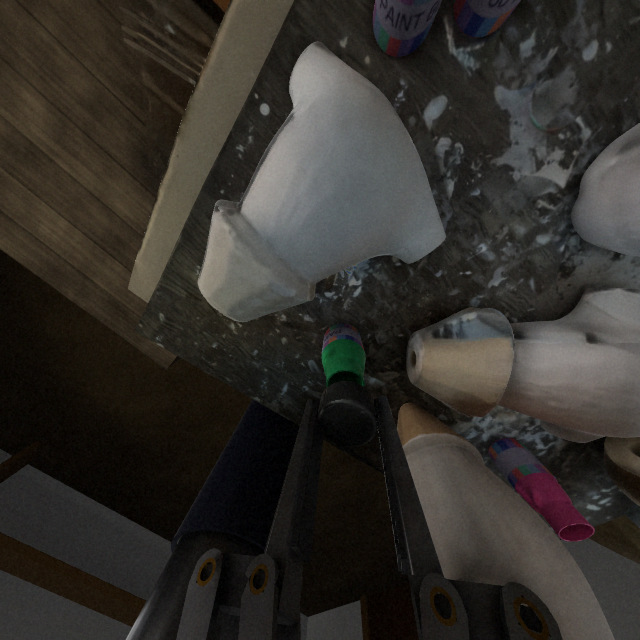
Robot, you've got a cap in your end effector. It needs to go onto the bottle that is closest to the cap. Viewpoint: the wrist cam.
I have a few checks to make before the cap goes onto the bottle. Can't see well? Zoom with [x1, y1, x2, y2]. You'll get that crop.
[300, 350, 400, 450]
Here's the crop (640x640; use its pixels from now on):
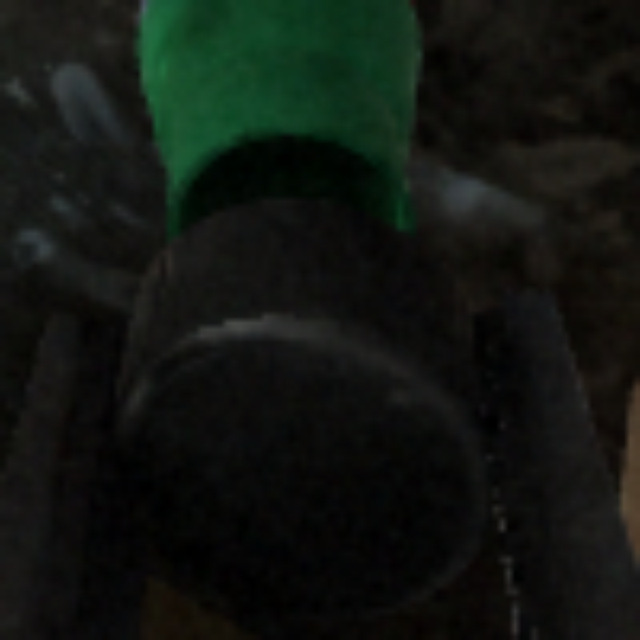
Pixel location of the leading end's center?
[304, 343]
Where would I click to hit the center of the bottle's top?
[290, 231]
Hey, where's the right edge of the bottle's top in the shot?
[417, 226]
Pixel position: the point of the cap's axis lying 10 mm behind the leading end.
[300, 419]
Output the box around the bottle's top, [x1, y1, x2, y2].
[166, 125, 416, 331]
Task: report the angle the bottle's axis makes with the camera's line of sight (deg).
38
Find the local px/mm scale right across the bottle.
8.9
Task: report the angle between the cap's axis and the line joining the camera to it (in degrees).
42
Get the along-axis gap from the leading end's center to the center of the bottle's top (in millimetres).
14.8
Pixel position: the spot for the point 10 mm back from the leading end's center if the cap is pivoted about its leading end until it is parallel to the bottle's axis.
[310, 420]
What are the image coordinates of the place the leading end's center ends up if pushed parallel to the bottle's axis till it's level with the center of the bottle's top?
[296, 247]
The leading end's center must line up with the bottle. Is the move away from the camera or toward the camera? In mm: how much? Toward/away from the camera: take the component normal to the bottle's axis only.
2.2 mm toward
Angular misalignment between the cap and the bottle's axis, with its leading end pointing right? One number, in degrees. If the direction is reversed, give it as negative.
5
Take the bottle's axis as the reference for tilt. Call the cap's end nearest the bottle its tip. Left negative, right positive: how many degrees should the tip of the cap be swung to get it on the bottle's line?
-5°
